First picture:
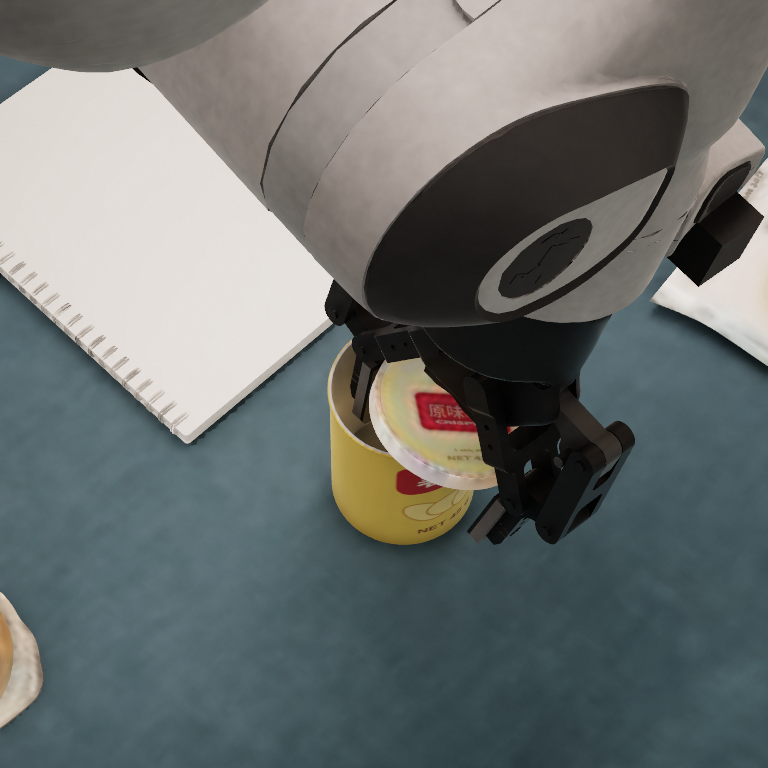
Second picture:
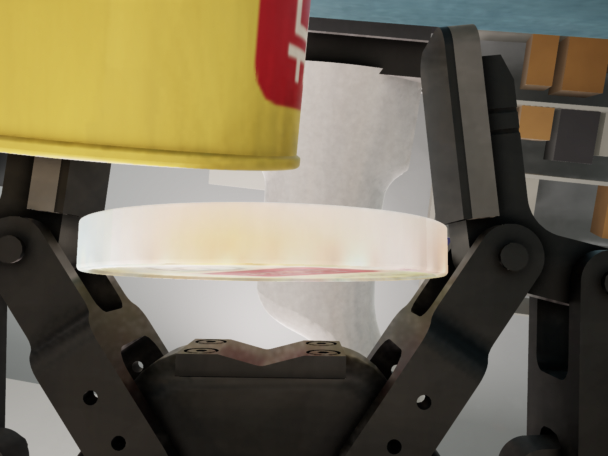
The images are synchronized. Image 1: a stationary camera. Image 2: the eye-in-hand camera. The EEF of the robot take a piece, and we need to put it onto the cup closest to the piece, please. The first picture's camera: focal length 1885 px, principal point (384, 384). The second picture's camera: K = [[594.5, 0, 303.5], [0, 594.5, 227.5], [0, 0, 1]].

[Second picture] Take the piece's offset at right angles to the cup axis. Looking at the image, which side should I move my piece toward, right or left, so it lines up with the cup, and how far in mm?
Left, 27.9 mm
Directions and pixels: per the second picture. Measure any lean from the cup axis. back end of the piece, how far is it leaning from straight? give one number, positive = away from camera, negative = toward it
-16.5°
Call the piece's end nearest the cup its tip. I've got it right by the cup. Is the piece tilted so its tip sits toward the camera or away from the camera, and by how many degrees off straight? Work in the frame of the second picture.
Tip away from the camera, 16.5°
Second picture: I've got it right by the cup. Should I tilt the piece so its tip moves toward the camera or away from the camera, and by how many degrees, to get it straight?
Tip toward the camera, 16.5°
